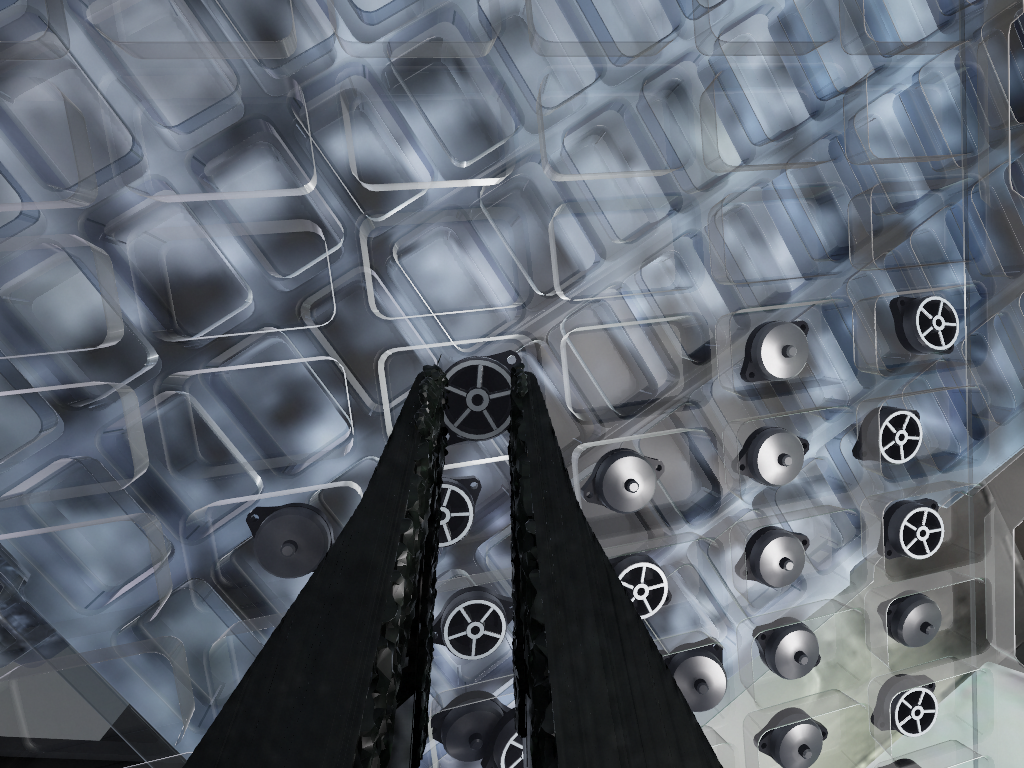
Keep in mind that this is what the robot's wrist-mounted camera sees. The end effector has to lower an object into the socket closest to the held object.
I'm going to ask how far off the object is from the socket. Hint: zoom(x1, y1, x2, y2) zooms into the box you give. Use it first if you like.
zoom(270, 230, 630, 590)
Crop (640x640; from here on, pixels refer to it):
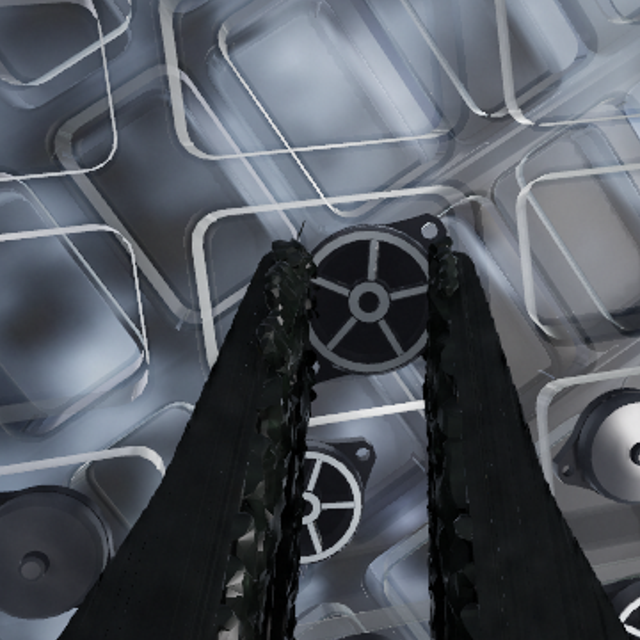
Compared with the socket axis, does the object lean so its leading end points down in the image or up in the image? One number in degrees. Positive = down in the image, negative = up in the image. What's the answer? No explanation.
1
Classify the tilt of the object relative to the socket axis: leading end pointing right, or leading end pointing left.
right
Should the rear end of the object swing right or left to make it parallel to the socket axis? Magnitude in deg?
9° right
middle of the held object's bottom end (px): (370, 297)
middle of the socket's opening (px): (343, 285)
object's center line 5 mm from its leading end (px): (369, 300)
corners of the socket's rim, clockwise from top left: (183, 212), (472, 179), (491, 353), (209, 396)
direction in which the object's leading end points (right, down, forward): [-0.03, -0.06, 1.00]
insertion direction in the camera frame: [-0.19, -0.08, 0.98]
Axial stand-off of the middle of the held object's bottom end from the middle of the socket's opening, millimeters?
Unclear from nearly end-on: roughly 4 to 18 mm. A look from the side would settle it.
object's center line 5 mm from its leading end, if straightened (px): (375, 301)
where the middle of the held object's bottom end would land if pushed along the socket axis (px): (358, 286)
